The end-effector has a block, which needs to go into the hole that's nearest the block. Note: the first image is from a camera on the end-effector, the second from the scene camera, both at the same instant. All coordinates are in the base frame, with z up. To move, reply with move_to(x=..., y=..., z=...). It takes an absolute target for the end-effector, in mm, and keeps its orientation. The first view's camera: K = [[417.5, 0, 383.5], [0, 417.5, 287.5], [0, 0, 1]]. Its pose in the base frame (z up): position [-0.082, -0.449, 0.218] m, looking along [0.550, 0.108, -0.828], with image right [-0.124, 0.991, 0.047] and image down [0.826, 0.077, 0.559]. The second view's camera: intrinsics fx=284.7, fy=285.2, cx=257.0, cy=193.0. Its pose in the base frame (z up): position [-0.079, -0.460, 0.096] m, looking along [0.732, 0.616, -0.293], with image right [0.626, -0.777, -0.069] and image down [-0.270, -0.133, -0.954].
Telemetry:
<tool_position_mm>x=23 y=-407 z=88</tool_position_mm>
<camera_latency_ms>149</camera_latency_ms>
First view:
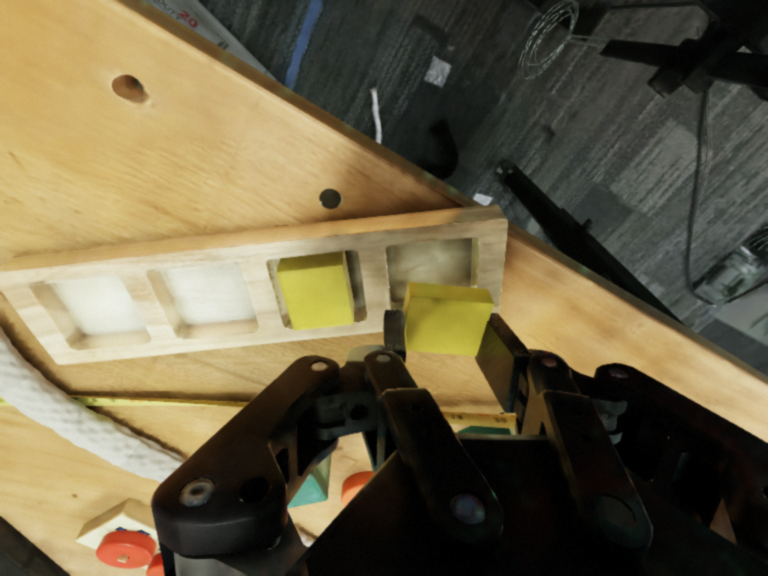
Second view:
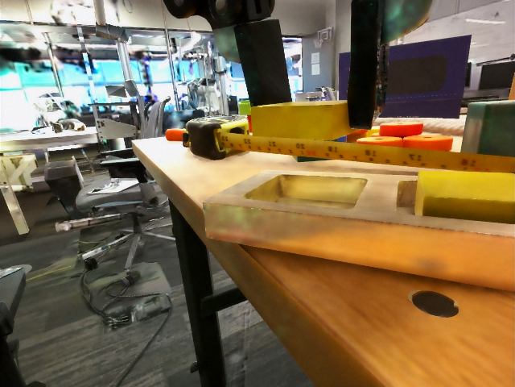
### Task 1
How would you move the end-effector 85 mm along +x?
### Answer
move_to(x=108, y=-407, z=88)
